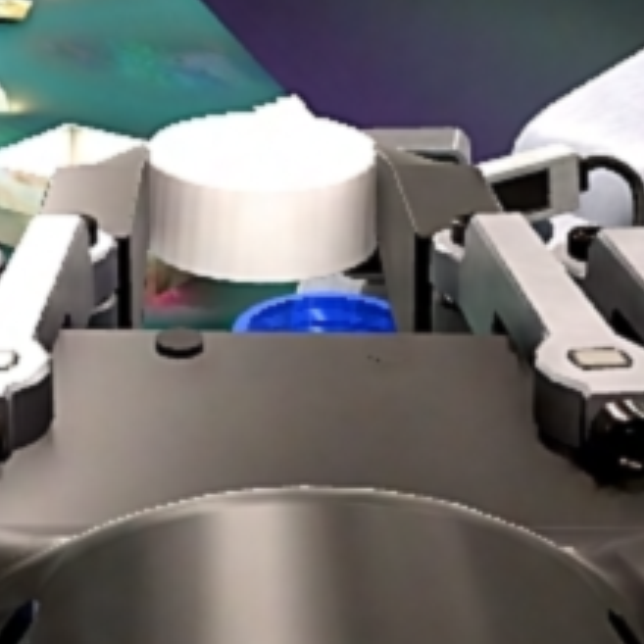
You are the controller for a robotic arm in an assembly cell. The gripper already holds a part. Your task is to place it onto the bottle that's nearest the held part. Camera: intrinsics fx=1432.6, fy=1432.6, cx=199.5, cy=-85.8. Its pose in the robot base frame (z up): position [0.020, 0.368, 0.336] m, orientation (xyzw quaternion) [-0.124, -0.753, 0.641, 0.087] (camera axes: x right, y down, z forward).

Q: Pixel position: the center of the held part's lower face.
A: [261, 236]

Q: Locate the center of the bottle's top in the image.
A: [327, 331]

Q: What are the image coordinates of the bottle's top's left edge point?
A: [231, 331]

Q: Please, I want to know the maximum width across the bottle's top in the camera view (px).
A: 194

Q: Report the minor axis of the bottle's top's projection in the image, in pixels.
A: 87

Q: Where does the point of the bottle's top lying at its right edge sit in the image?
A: [425, 331]

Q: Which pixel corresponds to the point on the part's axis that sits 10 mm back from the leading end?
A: [261, 176]

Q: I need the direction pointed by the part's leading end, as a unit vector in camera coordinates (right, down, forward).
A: [0.00, 0.99, 0.15]

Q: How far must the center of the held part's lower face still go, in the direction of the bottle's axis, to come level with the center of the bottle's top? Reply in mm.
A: 14.0 mm

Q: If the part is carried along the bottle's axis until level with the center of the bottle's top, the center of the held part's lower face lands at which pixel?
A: [262, 320]

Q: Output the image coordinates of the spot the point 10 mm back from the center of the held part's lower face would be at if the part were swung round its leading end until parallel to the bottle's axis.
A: [259, 176]

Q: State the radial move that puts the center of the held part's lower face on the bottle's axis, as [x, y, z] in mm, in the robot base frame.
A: [-8.1, 7.4, 0.0]

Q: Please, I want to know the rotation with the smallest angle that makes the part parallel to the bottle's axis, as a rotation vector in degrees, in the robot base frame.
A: [0, 2, 0]

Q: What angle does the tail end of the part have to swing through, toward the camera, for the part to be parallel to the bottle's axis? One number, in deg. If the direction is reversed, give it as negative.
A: 1

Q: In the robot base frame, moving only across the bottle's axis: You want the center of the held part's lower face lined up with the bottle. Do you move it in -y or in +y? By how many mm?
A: 7.4 mm +y

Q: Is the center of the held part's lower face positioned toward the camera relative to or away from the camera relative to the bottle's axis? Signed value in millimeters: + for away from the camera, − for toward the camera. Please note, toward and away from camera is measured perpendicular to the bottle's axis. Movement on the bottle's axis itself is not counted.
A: 4.0

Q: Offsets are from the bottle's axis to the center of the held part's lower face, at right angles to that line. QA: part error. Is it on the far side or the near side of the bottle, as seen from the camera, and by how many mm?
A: Far side, 4.0 mm
